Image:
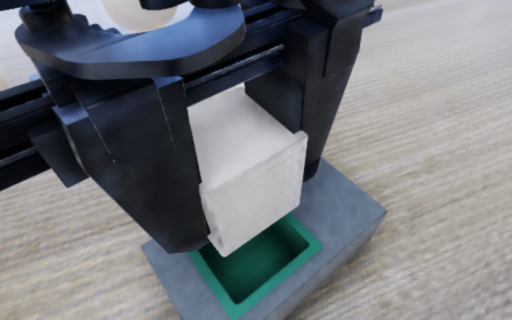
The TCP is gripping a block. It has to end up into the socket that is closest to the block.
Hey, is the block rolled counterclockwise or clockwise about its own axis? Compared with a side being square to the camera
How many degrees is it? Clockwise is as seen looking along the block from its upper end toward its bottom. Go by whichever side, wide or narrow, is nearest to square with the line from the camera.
Counterclockwise, 30°

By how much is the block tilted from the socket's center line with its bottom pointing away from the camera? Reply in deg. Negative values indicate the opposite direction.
-4

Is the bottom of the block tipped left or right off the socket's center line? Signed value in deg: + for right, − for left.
0

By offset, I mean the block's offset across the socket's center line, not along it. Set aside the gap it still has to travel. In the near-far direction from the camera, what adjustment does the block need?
Move it nearer the camera.

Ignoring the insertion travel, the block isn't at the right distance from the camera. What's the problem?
It's too far from the camera.
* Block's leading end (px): (236, 199)
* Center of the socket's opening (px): (247, 239)
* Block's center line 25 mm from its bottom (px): (229, 144)
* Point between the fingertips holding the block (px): (236, 189)
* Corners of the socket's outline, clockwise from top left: (186, 234), (256, 188), (310, 245), (236, 306)
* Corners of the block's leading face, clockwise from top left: (174, 194), (246, 154), (300, 204), (222, 259)
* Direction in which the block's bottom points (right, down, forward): [0.02, 0.69, 0.73]
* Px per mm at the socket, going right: 2.9
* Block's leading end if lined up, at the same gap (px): (245, 218)
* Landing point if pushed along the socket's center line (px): (239, 221)
